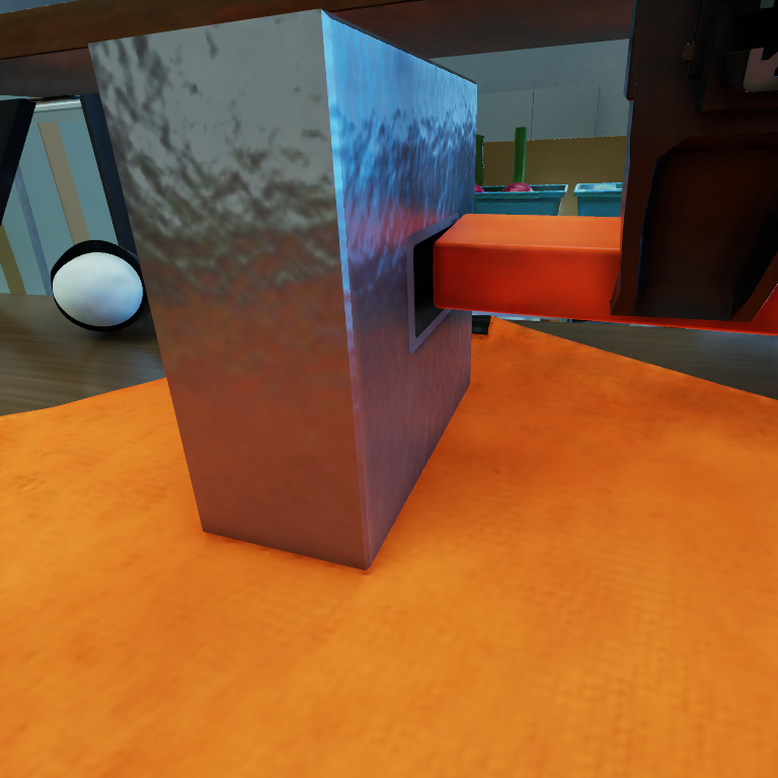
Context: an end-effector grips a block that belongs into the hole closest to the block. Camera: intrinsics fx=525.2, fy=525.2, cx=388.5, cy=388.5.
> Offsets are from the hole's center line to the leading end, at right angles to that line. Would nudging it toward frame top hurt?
Yes
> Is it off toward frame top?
Yes
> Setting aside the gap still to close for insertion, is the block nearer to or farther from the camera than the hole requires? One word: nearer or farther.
farther
